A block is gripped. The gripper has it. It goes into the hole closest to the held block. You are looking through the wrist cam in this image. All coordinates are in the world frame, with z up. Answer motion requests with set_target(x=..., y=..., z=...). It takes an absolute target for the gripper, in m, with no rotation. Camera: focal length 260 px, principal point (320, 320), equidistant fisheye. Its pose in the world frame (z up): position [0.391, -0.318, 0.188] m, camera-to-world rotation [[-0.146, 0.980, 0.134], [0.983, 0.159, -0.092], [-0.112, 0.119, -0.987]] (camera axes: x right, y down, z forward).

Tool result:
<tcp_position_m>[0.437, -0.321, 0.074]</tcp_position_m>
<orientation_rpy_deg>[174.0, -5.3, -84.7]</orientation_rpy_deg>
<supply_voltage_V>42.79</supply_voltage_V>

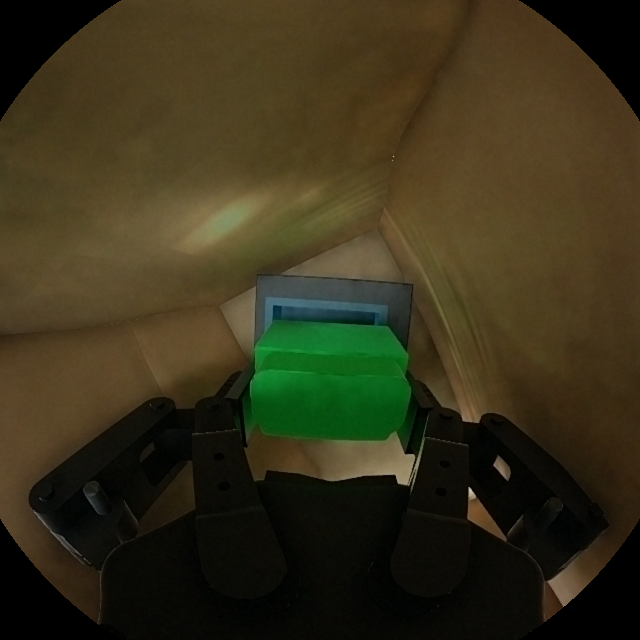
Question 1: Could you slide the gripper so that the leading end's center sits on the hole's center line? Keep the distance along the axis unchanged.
set_target(x=0.432, y=-0.326, z=0.074)

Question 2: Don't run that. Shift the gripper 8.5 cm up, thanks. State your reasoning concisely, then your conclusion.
Now at [0.437, -0.321, 0.074]
Move by [0.000, 0.000, 0.085]
x: 0.437 + 0.000 = 0.437
y: -0.321 + 0.000 = -0.321
z: 0.074 + 0.085 = 0.159
So: set_target(x=0.437, y=-0.321, z=0.159)
